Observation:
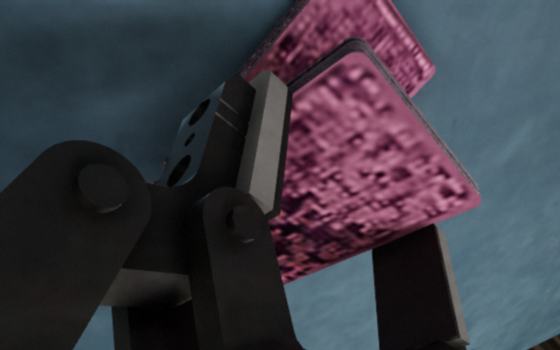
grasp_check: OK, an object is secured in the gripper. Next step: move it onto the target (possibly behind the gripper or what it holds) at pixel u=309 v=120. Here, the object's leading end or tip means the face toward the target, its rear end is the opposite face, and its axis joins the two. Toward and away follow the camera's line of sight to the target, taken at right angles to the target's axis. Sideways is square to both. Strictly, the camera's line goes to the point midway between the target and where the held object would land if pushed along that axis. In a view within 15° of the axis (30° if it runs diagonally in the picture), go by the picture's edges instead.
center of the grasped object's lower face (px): (292,197)
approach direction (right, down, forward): [-0.41, -0.61, 0.67]
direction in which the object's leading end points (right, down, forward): [0.04, -0.75, 0.65]
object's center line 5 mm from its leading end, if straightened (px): (298,207)
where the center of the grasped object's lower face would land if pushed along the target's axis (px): (259,145)
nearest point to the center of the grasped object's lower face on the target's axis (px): (350,167)
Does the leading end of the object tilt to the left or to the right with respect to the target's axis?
right
